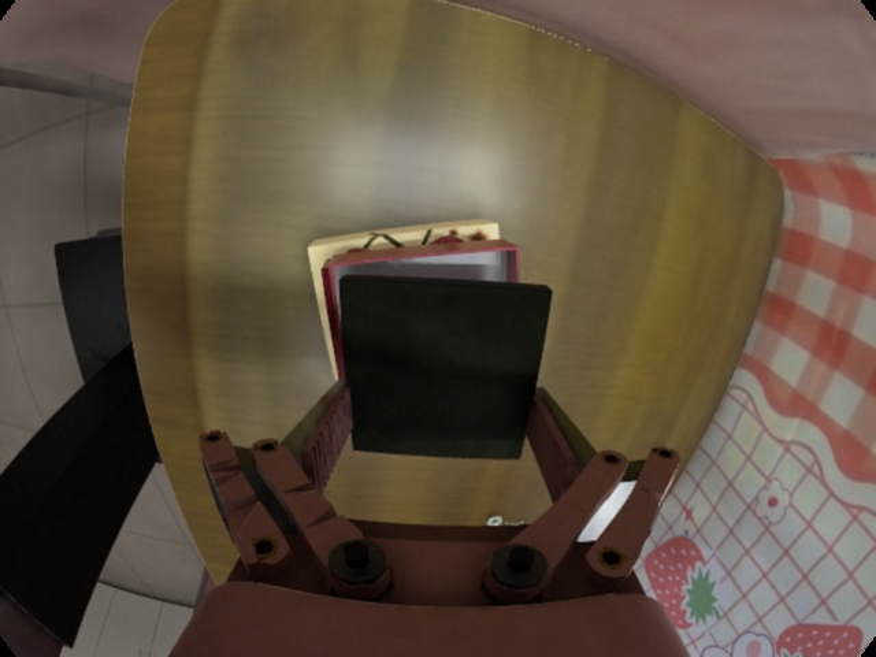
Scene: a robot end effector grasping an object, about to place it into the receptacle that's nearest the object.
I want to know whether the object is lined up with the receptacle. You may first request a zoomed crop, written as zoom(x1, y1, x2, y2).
zoom(220, 150, 590, 520)
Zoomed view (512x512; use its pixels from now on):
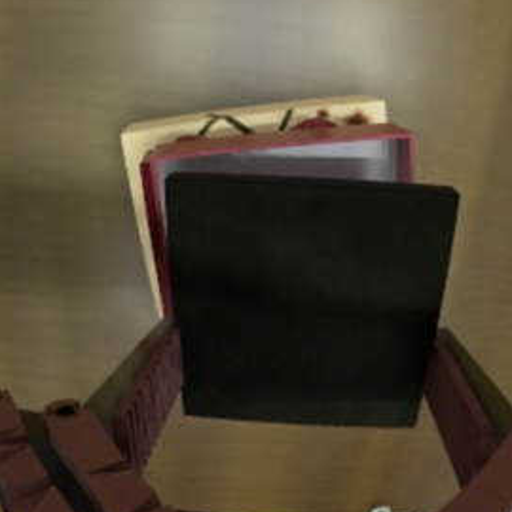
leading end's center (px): (305, 308)
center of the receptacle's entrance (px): (294, 271)
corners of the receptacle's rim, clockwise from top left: (153, 161), (410, 136), (403, 355), (193, 386)
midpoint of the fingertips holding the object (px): (304, 341)
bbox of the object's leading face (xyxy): [171, 170, 454, 413]
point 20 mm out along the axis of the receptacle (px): (305, 300)
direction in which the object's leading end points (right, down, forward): [0.04, -0.39, 0.92]
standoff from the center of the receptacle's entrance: 18 mm
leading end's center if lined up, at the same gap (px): (304, 297)
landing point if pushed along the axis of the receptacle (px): (295, 280)

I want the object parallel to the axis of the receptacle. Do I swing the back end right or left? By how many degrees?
right, 12°

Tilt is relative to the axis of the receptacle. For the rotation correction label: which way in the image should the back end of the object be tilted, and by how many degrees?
Right, 12°

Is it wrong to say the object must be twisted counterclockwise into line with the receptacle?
No

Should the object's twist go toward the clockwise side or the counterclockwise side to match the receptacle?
counterclockwise

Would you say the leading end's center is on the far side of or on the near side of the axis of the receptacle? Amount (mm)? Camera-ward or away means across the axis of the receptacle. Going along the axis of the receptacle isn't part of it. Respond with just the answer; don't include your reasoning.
far side, 3 mm

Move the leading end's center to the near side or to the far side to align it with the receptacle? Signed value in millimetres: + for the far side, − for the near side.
-3
